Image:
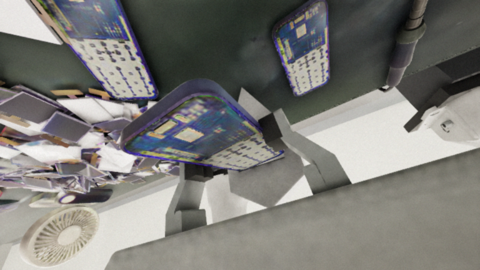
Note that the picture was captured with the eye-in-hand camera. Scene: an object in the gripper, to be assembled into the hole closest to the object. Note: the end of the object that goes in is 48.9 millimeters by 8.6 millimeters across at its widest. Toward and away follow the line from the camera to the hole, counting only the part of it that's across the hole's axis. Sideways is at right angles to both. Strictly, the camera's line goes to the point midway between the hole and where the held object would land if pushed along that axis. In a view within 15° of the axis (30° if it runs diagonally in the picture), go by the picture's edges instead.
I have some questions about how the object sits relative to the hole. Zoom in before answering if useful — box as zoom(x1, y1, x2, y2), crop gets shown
zoom(150, 10, 360, 220)
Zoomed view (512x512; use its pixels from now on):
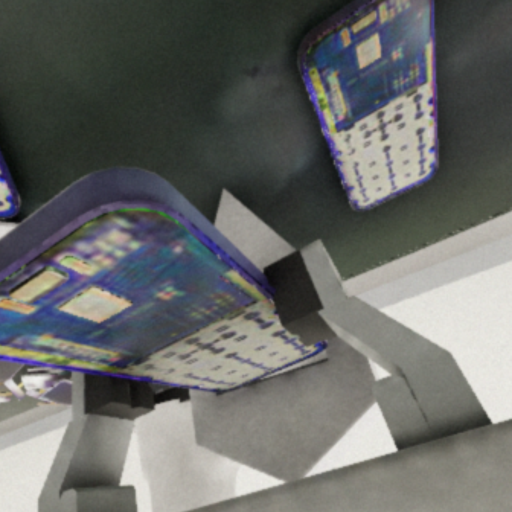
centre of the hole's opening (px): (266, 368)
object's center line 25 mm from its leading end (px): (248, 353)
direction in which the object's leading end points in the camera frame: [0.46, 0.28, 0.84]
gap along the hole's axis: 2 mm
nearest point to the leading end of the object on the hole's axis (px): (264, 367)
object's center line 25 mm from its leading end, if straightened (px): (247, 347)
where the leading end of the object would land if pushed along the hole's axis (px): (274, 364)
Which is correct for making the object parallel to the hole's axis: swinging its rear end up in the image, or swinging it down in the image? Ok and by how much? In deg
up, 3.2°
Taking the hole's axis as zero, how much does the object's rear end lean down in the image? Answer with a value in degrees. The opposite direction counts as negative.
3.2
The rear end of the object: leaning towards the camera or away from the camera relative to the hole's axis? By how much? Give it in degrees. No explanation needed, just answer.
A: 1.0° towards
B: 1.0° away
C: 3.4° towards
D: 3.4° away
C
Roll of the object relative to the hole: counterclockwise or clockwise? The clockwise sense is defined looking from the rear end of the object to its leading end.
counterclockwise
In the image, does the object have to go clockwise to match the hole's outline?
Yes.
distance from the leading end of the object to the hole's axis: 4 mm
